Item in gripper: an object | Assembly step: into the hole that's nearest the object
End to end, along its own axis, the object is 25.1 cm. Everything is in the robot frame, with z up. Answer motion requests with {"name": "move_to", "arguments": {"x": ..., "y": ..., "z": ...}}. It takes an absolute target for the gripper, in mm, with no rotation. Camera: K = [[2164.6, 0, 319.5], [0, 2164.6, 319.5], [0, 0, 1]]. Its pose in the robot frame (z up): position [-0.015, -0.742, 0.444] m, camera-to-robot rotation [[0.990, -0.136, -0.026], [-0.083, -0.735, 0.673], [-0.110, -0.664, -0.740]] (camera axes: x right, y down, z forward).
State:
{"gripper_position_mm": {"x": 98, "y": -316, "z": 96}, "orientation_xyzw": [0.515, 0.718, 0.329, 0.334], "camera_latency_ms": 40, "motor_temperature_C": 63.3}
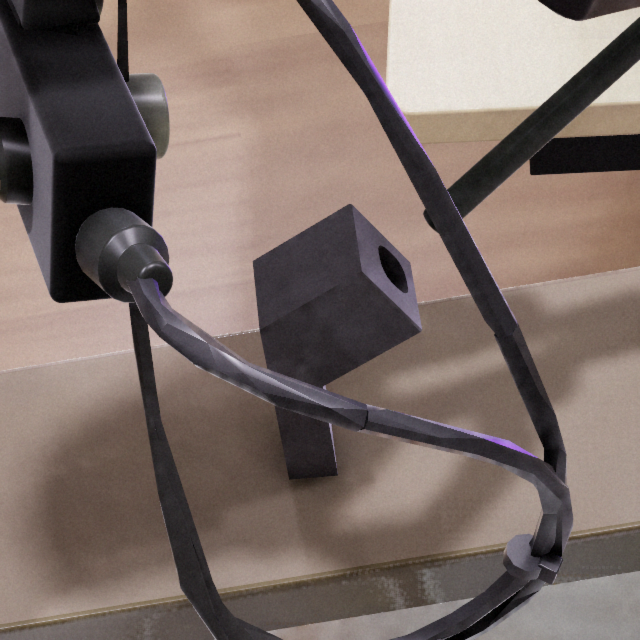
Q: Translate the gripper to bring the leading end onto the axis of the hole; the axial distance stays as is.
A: {"name": "move_to", "arguments": {"x": 99, "y": -321, "z": 94}}
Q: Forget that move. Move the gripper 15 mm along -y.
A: {"name": "move_to", "arguments": {"x": 98, "y": -331, "z": 96}}
